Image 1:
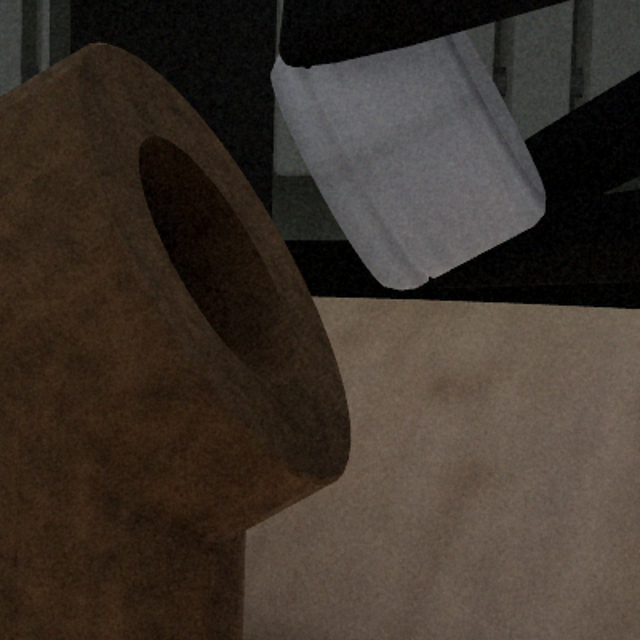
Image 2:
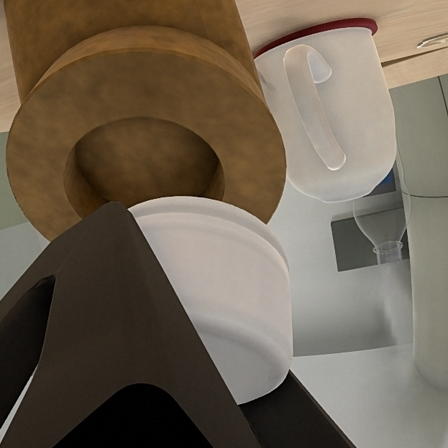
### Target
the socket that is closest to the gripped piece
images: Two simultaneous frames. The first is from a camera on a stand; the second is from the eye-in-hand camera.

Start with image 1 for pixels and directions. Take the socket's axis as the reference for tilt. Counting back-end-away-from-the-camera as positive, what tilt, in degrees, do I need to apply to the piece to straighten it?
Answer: -8.4 degrees

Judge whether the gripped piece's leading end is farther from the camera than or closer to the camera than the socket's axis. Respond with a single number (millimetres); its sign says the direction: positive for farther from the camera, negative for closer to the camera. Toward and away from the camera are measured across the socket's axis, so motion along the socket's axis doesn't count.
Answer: -9.7

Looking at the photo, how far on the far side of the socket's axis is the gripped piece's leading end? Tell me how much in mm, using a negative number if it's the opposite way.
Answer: -9.7

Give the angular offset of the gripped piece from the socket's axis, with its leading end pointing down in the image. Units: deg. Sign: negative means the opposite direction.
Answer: -1.4
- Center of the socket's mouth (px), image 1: (218, 260)
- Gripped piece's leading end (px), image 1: (329, 179)
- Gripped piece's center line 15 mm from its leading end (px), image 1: (439, 120)
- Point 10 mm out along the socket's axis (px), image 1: (286, 221)
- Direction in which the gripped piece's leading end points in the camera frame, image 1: [-0.87, 0.46, 0.15]
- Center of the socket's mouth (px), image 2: (143, 188)
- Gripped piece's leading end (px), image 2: (192, 260)
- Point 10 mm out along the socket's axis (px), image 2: (139, 221)
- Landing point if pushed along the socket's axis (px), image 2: (189, 188)
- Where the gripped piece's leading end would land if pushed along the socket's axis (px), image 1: (190, 258)

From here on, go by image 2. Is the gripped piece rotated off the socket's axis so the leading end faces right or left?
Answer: Right
